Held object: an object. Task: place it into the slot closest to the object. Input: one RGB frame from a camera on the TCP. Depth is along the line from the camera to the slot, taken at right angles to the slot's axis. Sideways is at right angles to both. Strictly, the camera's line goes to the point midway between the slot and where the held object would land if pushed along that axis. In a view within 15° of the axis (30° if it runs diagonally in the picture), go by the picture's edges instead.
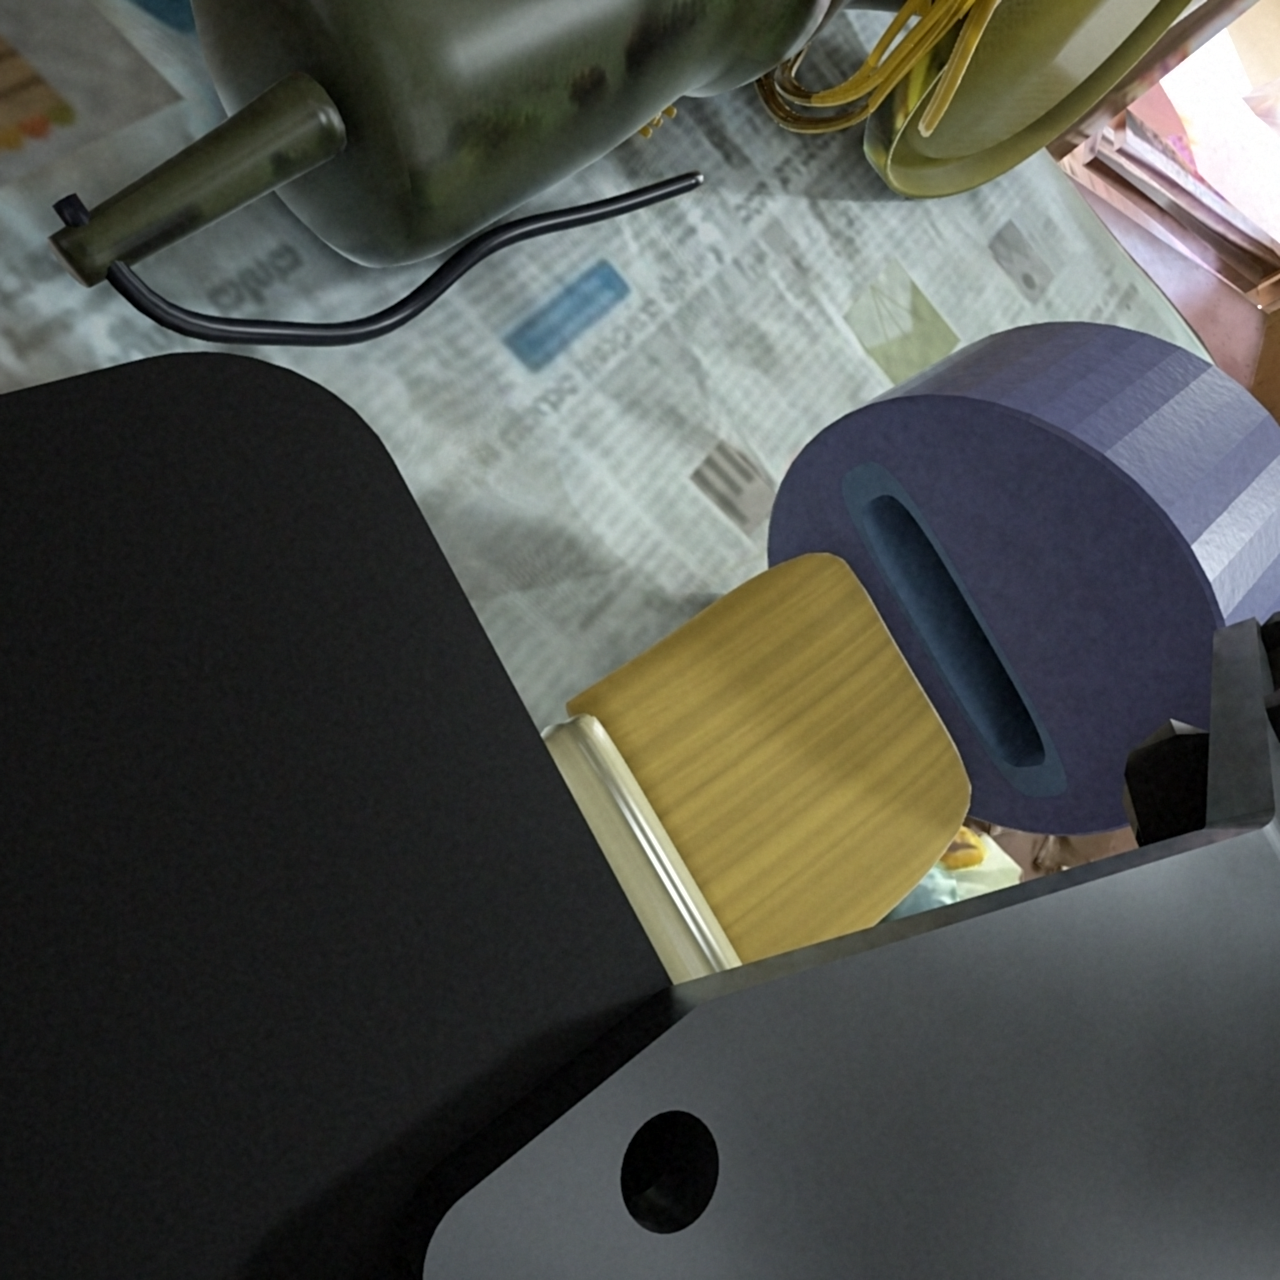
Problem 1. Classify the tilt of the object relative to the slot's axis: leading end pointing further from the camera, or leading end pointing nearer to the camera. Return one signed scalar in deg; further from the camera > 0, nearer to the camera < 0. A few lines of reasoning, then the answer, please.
If it were straight, the object would be seen about 47° from end-on
It's seen about 51° from end-on
Its rear end leans 51 - 47 = 4° further from the camera, so its leading end points nearer to the camera
So: -4
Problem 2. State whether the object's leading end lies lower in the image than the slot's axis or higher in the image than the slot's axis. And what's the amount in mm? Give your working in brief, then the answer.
Leading end at (909, 670), slot at (952, 634)
Gap along the axis ≈ 14.3 mm
Pushed straight in, it lands at (951, 633)
Its miss has a component of 0.8 px toward the top of the picture
Scale that way ≈ 5.33 px/mm
Offset = 0.8 / 5.33 = 0.2 mm
So: 0.2 mm higher
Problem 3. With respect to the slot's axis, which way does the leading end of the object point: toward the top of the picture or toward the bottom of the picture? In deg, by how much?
3 degrees down
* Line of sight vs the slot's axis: 44 degrees
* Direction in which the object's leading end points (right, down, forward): [0.77, -0.46, 0.43]
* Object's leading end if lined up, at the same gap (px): (910, 670)
